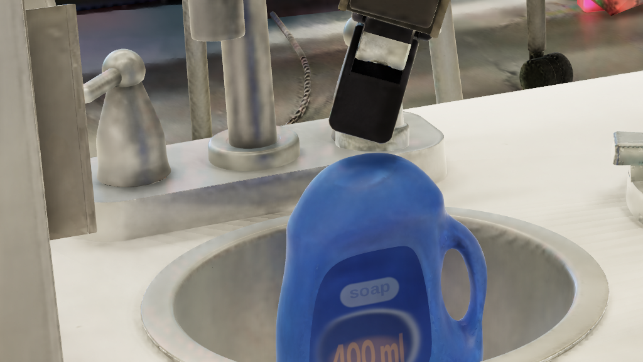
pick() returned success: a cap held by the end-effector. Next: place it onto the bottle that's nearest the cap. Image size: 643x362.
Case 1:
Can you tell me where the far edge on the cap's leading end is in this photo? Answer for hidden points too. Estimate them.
(371, 138)

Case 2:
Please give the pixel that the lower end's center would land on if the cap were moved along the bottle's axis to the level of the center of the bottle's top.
(372, 153)

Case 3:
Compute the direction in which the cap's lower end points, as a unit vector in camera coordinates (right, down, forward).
[0.00, 0.98, 0.20]

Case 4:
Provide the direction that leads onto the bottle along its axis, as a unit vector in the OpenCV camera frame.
[0.06, 0.94, 0.35]

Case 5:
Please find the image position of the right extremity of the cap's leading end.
(409, 145)

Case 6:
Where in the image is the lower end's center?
(372, 145)

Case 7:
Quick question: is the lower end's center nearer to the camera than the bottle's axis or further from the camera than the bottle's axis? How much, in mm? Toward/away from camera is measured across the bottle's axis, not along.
Further, 4.1 mm

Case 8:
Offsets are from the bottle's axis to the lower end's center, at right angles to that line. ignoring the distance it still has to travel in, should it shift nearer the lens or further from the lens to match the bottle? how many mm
nearer the lens, 4.1 mm

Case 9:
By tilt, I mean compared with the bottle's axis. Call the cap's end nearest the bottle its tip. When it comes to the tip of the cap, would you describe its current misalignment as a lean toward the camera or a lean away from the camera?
Toward

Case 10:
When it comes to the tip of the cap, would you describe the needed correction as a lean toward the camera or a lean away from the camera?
Away

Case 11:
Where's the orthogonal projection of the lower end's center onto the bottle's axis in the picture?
(372, 149)

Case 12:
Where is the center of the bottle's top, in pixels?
(372, 157)
